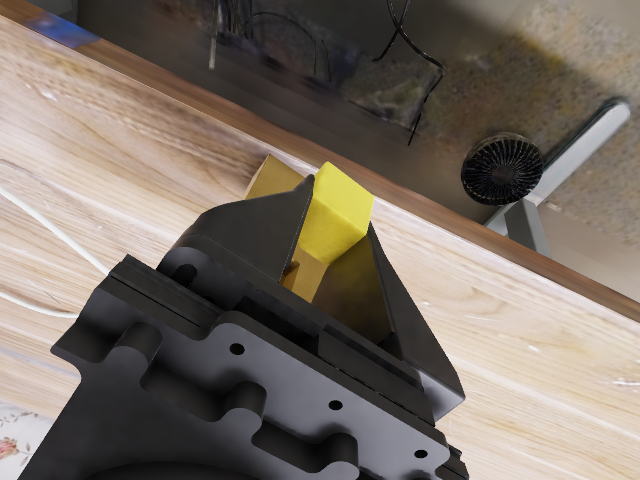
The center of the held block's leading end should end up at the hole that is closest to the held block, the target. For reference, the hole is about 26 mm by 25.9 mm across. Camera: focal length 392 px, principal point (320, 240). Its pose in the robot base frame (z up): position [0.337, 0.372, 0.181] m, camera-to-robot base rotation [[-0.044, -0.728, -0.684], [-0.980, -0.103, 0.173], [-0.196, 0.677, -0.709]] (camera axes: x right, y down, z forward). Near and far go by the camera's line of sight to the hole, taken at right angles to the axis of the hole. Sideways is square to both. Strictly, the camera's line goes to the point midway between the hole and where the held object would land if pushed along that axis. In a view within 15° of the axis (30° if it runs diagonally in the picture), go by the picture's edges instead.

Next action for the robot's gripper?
Twist the held block 3° counterclockwise, as seen from its rear end. Then slide it straight in.
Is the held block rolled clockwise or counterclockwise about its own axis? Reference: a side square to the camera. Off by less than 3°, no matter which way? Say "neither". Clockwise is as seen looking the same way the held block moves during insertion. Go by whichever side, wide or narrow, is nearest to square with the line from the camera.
Counterclockwise
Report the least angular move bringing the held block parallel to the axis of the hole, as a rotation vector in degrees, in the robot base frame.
[0, -1, 0]
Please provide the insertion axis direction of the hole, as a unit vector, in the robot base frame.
[-0.80, 0.60, 0.00]
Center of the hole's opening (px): (270, 269)
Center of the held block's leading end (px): (310, 231)
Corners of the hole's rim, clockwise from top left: (255, 235), (300, 263), (286, 305), (235, 276)
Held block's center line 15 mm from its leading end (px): (332, 209)
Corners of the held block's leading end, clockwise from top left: (294, 197), (339, 229), (328, 268), (277, 233)
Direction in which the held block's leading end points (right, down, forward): [-0.56, 0.53, 0.64]
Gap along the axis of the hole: 32.8 mm
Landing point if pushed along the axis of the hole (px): (271, 269)
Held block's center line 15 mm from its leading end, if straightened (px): (332, 210)
